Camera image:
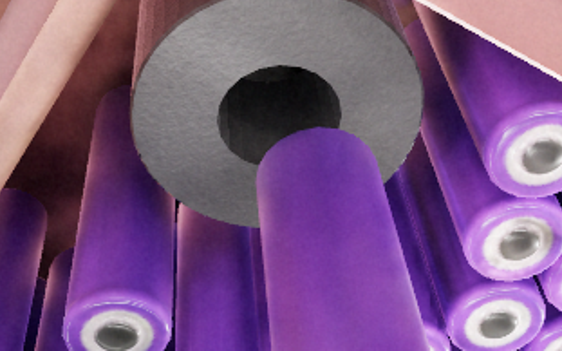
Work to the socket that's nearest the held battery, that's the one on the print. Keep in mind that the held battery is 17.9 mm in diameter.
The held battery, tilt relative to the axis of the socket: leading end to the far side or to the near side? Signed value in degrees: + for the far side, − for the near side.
1
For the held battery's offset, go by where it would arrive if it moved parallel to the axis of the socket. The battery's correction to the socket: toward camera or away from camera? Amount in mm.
Away from camera, 2.0 mm.
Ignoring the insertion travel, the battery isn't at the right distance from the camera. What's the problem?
It's too close to the camera.
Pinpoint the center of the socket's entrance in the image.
[279, 118]
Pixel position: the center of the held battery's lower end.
[316, 173]
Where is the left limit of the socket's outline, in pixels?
[217, 128]
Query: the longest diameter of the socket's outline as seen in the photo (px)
125
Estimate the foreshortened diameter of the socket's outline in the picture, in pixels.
101
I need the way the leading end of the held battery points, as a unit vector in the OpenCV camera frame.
[-0.12, -0.51, 0.85]
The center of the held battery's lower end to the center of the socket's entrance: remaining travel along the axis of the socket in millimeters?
18.2 mm
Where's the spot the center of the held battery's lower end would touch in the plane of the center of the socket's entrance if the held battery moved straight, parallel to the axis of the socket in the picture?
[303, 104]
